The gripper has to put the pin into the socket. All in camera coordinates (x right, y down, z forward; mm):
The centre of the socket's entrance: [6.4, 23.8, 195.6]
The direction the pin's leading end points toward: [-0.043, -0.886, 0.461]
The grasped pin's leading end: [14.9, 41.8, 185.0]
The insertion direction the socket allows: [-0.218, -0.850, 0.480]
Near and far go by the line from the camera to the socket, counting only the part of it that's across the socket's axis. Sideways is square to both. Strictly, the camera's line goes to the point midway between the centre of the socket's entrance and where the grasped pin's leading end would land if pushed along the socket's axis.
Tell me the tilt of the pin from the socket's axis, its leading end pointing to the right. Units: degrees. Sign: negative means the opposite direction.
10

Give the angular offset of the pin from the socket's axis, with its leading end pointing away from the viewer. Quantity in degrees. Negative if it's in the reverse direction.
-1

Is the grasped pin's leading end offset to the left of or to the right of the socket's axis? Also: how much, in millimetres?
Right, 3.7 mm
